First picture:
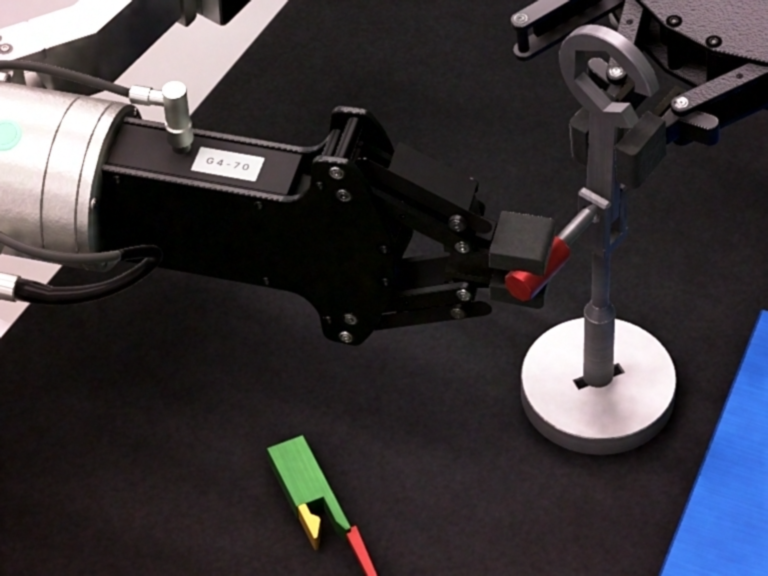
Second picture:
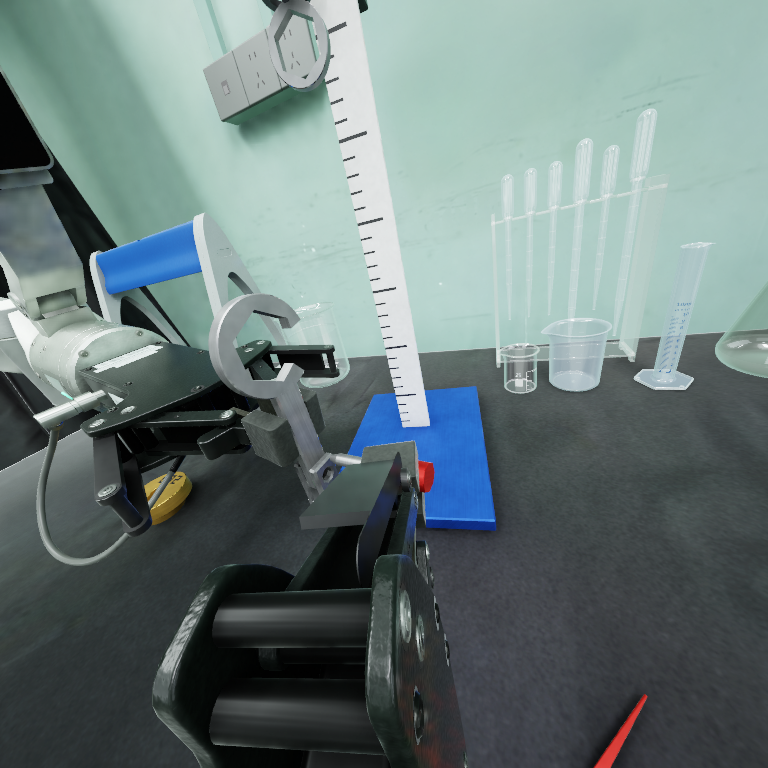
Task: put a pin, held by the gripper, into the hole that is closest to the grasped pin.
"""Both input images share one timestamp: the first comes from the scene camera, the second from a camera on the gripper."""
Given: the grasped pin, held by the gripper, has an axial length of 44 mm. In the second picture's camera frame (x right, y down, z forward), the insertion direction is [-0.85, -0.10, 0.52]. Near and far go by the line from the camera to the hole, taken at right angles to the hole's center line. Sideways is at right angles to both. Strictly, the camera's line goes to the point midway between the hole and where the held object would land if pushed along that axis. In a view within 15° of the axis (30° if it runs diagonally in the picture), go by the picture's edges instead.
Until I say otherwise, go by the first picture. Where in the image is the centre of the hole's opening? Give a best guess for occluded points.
x=591, y=213
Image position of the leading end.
x=595, y=207
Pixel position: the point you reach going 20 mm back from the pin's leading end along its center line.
x=560, y=243
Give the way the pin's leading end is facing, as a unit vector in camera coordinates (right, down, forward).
[0.61, -0.61, 0.51]
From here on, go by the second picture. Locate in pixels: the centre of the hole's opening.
x=328, y=474
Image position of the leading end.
x=331, y=457
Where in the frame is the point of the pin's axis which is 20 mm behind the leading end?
x=371, y=465
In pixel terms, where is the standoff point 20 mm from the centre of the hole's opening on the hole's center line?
x=366, y=487
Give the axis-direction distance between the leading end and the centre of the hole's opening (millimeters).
2.0
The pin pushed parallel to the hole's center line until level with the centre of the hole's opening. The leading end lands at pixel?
x=327, y=456
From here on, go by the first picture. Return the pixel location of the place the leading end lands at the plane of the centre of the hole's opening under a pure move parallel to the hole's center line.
x=598, y=203
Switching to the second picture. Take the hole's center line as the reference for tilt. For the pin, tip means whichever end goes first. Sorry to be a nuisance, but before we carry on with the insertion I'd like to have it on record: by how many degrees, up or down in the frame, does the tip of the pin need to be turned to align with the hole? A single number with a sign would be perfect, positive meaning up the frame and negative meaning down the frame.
+4°
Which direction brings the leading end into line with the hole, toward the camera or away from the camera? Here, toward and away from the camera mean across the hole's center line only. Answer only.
away
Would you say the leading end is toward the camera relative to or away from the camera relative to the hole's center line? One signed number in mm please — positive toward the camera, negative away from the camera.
4.1
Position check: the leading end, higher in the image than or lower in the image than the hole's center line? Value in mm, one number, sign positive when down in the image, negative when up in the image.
-6.7
